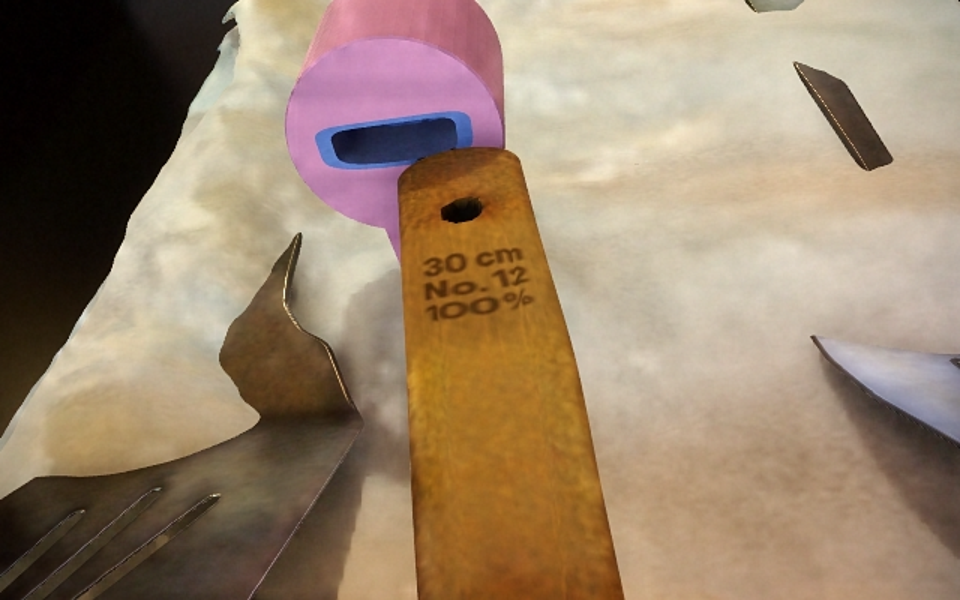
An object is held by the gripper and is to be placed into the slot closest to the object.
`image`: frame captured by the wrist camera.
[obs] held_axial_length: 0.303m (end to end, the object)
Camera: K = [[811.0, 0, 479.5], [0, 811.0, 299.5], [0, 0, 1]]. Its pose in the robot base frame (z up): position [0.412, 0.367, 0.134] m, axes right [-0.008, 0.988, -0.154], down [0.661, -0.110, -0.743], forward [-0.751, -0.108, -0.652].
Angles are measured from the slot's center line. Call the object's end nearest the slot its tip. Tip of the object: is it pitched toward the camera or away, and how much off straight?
Away, 3°
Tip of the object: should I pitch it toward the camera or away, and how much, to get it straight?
Toward, 3°
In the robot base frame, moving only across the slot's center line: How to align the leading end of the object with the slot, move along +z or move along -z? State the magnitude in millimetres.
+z, 5.8 mm
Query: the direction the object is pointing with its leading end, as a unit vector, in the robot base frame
[-0.99, -0.11, -0.02]
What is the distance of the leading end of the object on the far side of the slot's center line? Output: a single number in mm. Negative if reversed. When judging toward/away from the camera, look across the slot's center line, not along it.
+2.5
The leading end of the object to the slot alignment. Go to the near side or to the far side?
near side
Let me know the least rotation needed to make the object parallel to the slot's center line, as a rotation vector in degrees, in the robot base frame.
[0, 1, -7]
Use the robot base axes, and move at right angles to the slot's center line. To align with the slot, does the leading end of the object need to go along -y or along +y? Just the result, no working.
-y
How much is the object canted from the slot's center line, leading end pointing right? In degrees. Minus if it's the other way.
-6
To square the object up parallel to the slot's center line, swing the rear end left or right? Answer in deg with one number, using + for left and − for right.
+6
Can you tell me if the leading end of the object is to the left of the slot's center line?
no
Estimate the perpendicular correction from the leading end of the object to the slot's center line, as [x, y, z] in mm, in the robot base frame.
[0.0, -10.4, 5.8]
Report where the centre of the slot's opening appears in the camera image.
(395, 142)
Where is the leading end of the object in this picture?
(457, 164)
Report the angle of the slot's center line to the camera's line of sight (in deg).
31 deg
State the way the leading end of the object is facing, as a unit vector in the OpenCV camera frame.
[-0.10, -0.63, 0.77]
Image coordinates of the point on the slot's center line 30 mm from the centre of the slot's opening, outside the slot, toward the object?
(378, 243)
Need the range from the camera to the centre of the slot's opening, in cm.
15.0 cm
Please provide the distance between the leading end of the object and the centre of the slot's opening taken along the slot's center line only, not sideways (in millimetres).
0.7 mm
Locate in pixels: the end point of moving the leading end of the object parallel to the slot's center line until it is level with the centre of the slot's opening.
(457, 162)
